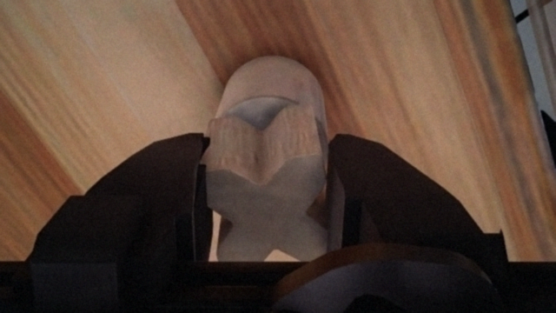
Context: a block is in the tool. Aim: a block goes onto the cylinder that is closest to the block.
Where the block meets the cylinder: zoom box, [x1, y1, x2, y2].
[140, 50, 370, 280]
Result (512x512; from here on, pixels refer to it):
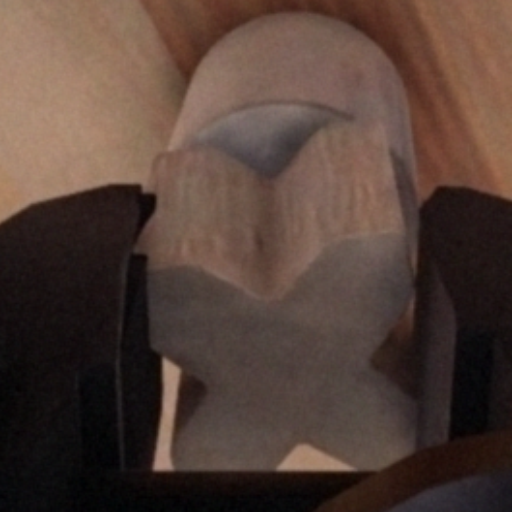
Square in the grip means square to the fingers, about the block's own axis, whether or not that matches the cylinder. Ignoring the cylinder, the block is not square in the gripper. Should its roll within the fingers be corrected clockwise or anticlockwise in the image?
Clockwise
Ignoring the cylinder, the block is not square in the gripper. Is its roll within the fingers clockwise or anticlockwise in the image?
Anticlockwise
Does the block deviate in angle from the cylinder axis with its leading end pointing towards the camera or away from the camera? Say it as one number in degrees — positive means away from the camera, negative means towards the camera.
1.0
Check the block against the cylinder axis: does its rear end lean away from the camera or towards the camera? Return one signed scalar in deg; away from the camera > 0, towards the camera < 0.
-1.0
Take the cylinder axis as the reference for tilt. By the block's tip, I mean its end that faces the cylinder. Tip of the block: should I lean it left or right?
Right.
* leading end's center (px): [285, 243]
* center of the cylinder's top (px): [285, 226]
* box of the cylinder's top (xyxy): [151, 99, 420, 338]
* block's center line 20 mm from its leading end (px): [287, 348]
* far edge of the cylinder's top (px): [273, 338]
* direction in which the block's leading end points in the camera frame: [-0.02, -0.47, 0.88]
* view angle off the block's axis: 28.2°
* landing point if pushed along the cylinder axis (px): [287, 227]
